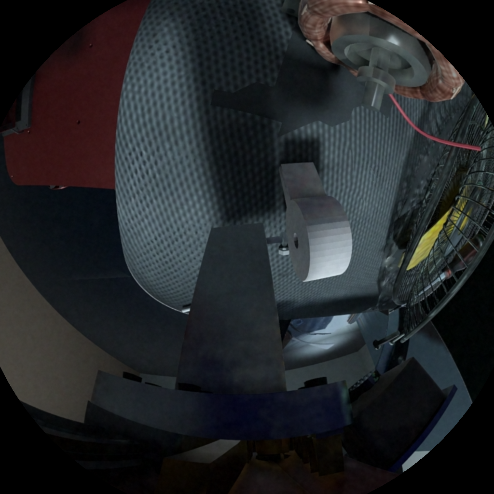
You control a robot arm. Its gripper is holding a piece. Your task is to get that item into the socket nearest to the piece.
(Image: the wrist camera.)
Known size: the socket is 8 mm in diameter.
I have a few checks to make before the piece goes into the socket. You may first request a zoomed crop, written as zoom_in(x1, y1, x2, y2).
zoom_in(240, 200, 340, 300)
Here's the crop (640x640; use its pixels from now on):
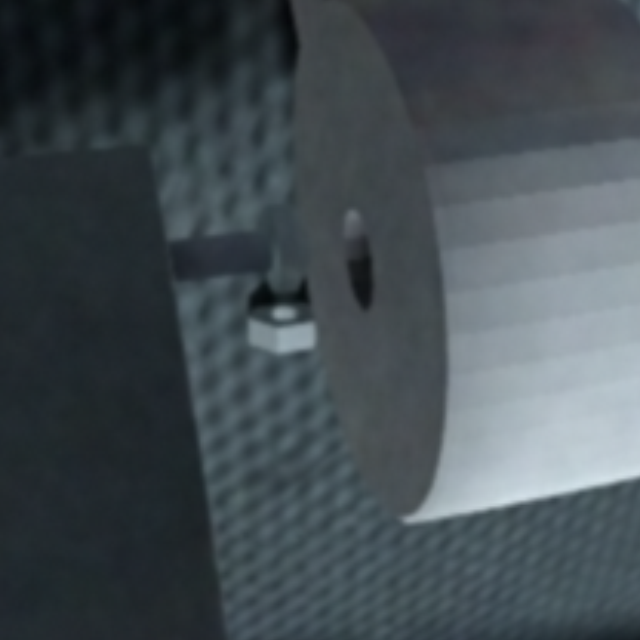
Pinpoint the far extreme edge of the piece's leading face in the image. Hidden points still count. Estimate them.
(296, 246)
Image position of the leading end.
(304, 245)
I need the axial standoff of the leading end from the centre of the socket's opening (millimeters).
5 mm
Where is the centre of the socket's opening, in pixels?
(358, 260)
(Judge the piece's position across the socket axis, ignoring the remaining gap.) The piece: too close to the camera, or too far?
Too close
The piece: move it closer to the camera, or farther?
Farther
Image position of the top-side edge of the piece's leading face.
(299, 200)
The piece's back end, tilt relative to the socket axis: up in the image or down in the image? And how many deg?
up, 1.2 deg
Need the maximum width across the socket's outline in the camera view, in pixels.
103 px
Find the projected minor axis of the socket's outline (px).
26 px
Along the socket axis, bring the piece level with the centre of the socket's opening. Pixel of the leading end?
(365, 236)
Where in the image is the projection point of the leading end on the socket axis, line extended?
(300, 269)
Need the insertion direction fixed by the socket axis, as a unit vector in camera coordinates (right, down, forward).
[0.99, -0.15, 0.00]
